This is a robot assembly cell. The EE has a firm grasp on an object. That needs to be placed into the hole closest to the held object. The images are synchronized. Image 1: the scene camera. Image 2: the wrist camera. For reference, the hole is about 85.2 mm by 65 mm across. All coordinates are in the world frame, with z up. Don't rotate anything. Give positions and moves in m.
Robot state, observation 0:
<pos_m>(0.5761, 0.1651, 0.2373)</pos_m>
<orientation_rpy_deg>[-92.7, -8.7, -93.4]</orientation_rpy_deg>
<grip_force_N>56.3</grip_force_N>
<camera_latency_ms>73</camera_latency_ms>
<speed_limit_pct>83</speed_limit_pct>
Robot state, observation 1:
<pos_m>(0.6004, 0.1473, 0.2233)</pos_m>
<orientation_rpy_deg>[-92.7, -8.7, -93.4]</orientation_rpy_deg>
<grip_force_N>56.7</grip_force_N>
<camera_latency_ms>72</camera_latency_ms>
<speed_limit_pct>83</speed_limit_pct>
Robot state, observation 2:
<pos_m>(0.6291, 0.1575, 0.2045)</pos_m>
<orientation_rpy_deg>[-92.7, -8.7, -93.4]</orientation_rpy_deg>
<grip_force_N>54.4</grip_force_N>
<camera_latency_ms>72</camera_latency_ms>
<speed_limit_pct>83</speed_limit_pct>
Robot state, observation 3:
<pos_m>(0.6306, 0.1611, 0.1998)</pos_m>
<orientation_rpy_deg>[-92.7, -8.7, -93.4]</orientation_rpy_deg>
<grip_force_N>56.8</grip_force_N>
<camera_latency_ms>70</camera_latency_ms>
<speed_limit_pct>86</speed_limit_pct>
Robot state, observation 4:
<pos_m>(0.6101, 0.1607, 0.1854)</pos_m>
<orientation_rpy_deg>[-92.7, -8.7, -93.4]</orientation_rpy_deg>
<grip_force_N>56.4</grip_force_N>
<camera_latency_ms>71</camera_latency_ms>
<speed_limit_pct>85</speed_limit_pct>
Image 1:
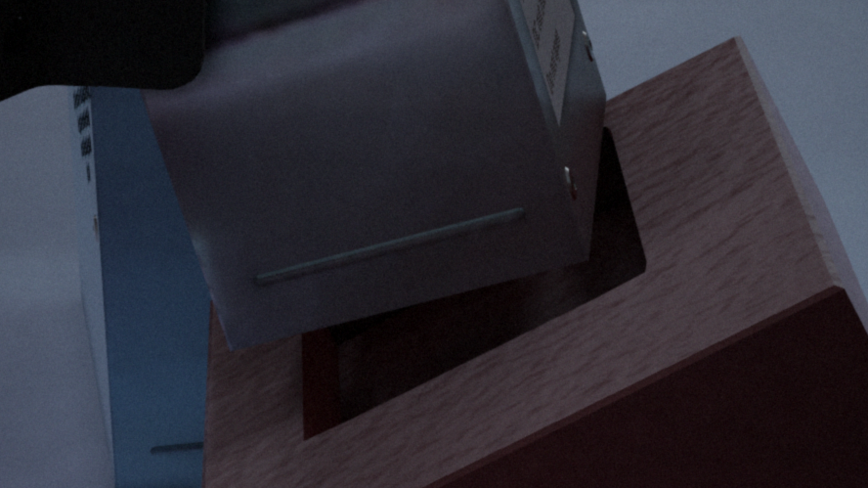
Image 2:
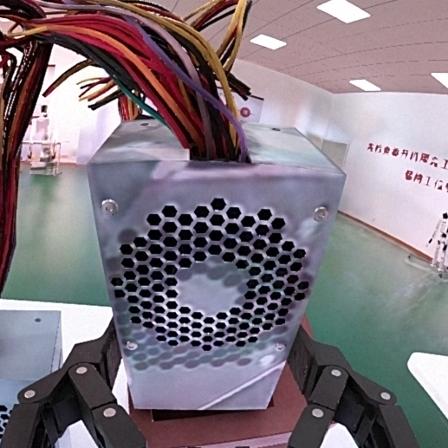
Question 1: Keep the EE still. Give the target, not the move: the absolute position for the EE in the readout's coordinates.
(0.6101, 0.1607, 0.1854)
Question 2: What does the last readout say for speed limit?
85%
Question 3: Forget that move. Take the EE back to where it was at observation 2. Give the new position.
(0.6291, 0.1575, 0.2045)
